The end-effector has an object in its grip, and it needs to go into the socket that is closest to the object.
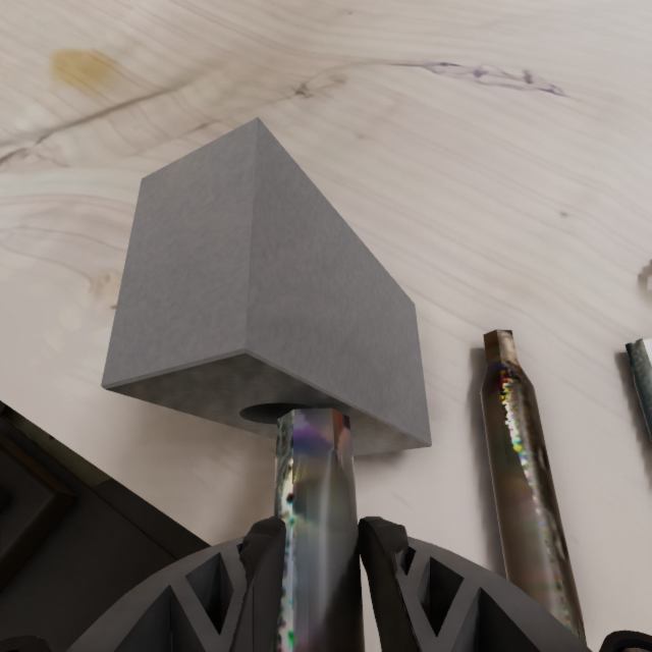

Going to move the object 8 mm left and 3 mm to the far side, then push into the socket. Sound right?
Yes. It's already straight, so go ahead.
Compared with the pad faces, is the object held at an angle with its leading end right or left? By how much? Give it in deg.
1.0° left
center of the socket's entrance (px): (281, 414)
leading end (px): (313, 418)
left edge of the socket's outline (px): (239, 414)
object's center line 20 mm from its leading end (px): (315, 501)
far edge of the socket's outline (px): (282, 424)
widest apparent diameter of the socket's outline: 83 px
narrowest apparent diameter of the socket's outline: 21 px
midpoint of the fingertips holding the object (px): (317, 553)
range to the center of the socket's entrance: 12.3 cm
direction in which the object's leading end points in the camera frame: [-0.04, -0.89, 0.46]
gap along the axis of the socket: 2 mm
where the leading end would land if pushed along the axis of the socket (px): (313, 411)
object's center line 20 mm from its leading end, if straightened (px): (314, 501)
